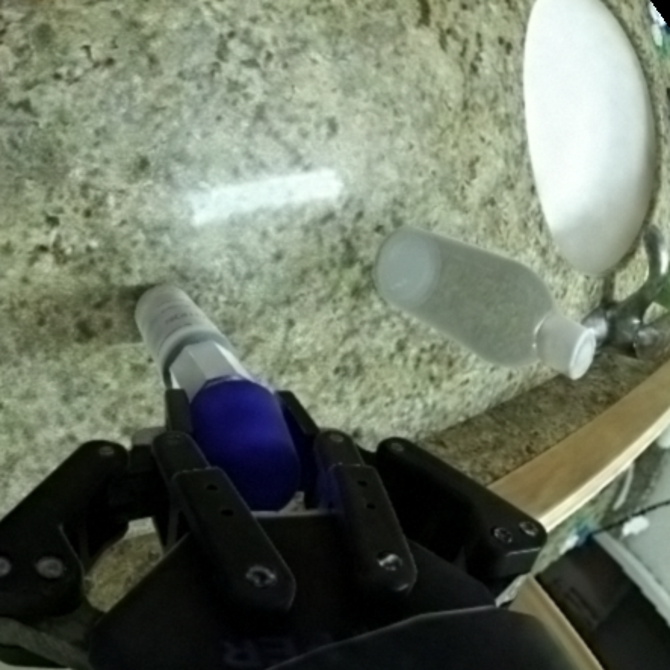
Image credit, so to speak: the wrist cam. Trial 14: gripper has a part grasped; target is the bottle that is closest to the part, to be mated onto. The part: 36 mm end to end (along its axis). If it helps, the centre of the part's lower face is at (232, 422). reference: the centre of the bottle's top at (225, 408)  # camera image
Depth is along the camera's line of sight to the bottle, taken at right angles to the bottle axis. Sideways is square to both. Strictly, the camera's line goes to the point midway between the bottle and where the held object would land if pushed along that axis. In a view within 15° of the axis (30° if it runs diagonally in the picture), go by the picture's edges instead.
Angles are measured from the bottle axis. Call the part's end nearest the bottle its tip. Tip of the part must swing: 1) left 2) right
1

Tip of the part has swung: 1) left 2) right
2

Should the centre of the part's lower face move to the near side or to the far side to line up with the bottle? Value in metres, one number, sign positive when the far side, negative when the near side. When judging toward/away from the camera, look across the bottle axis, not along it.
0.002

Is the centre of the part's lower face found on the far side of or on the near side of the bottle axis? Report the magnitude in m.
Near side, 0.002 m

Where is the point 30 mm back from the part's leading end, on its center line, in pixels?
(245, 481)

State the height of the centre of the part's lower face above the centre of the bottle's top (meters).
0.012 m

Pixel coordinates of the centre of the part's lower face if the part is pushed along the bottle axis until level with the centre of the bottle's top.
(221, 406)
